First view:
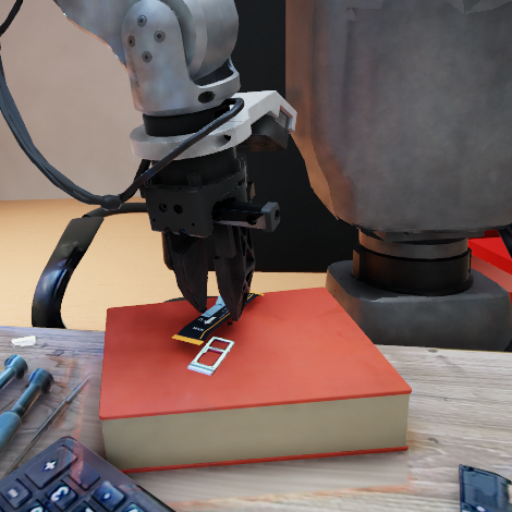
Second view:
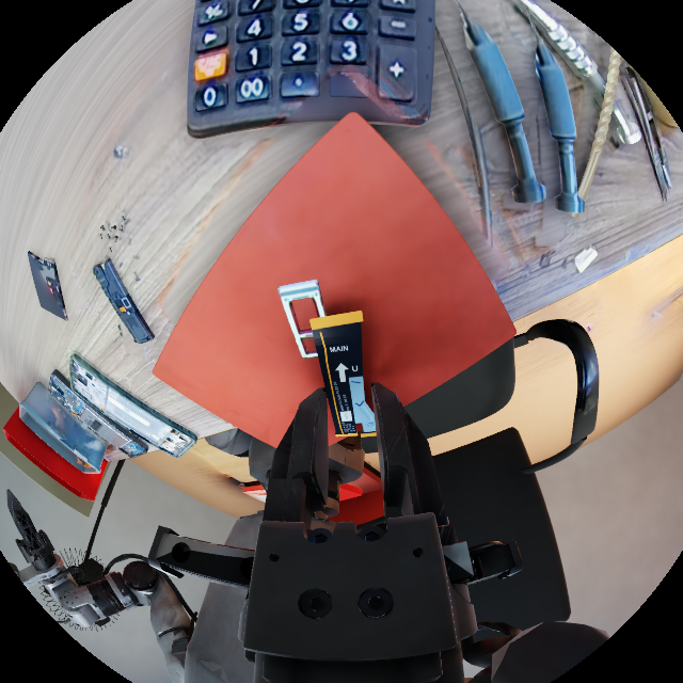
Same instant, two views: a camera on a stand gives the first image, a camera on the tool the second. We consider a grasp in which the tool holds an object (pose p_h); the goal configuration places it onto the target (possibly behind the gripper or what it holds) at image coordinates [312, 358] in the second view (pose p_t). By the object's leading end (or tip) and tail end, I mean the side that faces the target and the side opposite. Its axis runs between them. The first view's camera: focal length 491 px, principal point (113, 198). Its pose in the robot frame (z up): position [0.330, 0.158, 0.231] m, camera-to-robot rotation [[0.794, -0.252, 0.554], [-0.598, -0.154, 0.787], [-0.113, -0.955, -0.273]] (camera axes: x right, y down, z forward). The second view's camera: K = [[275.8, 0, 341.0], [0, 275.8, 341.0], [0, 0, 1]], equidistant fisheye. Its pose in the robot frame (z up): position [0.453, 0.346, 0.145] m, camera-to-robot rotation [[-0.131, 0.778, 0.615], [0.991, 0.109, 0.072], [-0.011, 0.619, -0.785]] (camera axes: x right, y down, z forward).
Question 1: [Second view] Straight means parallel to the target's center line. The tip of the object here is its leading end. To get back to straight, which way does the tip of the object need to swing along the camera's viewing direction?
Away from the camera

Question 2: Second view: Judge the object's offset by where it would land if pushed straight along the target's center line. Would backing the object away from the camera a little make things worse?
Yes

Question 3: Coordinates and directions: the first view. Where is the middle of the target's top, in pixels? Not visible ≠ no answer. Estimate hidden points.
(230, 340)

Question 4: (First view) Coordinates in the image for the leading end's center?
(222, 313)

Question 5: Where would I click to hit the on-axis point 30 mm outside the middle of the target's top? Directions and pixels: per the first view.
(228, 297)

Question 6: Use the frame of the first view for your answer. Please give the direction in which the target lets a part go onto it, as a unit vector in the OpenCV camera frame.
[0.11, 0.96, 0.27]

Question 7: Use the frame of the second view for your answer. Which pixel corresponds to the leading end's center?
(346, 392)

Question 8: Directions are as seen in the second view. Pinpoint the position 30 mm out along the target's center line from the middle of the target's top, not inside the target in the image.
(305, 412)

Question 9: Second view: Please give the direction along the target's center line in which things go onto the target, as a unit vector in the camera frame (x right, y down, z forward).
[0.01, -0.62, 0.79]

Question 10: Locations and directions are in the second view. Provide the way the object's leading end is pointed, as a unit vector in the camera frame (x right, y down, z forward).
[0.00, -0.69, 0.73]

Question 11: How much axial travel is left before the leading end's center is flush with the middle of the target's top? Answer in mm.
6.9 mm

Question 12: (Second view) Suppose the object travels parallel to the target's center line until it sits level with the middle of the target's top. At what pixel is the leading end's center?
(346, 382)

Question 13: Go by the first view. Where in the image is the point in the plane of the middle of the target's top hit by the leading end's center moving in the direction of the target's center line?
(223, 322)
